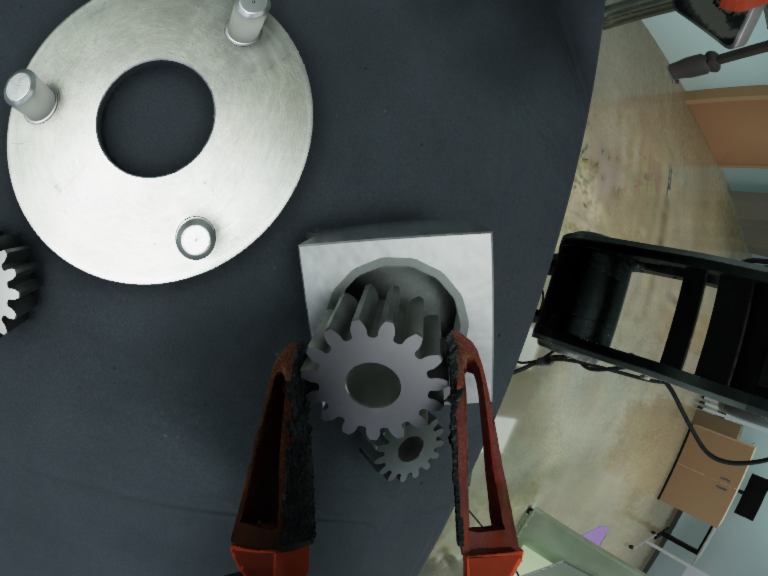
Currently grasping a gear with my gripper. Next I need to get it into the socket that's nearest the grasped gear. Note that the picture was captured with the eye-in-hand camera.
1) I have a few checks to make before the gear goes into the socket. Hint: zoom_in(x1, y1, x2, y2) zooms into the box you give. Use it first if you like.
zoom_in(250, 160, 560, 470)
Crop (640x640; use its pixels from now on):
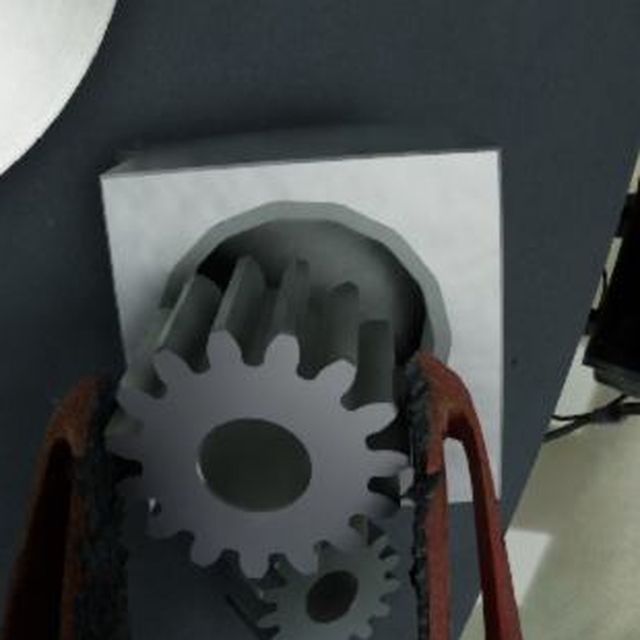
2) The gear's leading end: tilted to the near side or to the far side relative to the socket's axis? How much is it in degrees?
7° to the near side
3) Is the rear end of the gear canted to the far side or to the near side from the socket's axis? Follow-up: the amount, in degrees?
7° to the far side
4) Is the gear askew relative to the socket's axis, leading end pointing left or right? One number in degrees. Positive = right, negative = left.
0
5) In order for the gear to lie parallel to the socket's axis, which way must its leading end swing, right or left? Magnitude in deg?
0°
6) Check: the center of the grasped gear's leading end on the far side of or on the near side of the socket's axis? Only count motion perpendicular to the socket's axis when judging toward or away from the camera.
Far side
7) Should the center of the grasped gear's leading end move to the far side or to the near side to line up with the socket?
Near side
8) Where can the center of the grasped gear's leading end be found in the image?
(272, 377)
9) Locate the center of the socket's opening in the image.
(301, 347)
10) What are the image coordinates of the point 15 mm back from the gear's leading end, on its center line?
(262, 426)
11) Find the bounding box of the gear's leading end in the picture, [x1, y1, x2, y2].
[146, 256, 403, 482]
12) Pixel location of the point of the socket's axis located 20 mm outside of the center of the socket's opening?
(294, 397)
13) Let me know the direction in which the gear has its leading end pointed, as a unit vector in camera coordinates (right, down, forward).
[0.10, -0.36, 0.93]
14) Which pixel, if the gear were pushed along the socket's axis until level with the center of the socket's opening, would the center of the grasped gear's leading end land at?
(274, 367)
